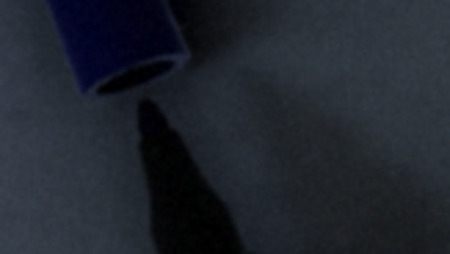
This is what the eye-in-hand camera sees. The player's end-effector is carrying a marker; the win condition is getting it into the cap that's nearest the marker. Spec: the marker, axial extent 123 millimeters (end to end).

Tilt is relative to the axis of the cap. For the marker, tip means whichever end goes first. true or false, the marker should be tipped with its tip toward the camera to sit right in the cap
true
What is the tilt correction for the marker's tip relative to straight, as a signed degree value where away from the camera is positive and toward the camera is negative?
-13.1°
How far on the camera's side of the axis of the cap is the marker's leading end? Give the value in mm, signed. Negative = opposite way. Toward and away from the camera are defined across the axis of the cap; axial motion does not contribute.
5
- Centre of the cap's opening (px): (135, 77)
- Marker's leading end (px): (143, 99)
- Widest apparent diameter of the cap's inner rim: 85 px
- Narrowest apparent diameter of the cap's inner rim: 18 px
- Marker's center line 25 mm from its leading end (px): (198, 245)
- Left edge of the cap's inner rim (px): (95, 93)
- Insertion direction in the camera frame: [-0.37, -0.93, -0.06]
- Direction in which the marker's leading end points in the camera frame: [-0.36, -0.92, 0.17]
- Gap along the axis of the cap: 5 mm
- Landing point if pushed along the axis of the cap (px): (132, 71)
